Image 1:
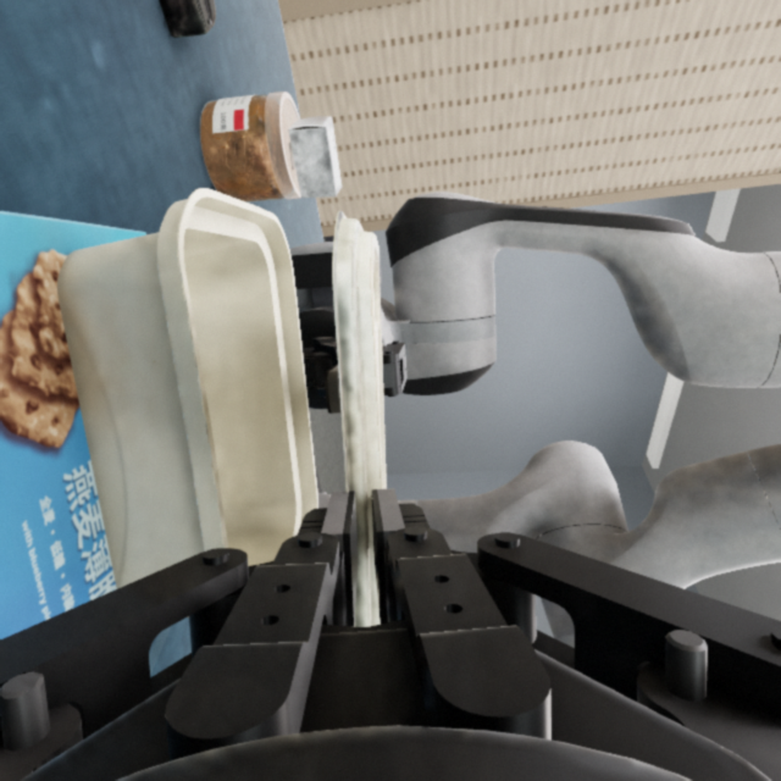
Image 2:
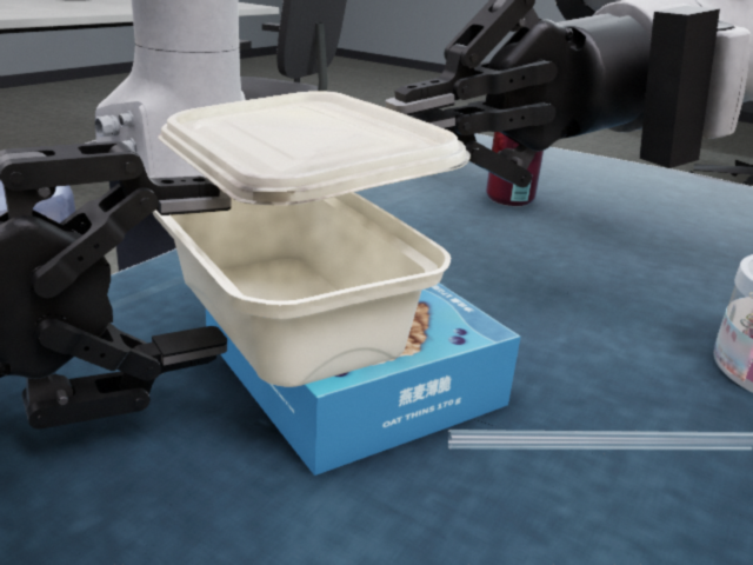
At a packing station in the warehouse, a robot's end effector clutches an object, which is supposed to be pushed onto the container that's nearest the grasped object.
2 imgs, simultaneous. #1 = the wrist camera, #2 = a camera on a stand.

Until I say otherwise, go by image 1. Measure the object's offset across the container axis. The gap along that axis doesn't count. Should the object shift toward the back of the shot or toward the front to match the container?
Toward the back
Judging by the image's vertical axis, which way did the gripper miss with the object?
Down
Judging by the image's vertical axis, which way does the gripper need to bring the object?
Up
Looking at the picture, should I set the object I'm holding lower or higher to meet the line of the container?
higher
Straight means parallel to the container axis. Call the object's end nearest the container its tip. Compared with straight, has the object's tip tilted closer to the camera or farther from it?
Closer to the camera.
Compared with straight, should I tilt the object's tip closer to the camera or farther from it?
Farther from the camera.
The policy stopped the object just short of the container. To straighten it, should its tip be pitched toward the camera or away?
Its tip should be pitched away from the camera.
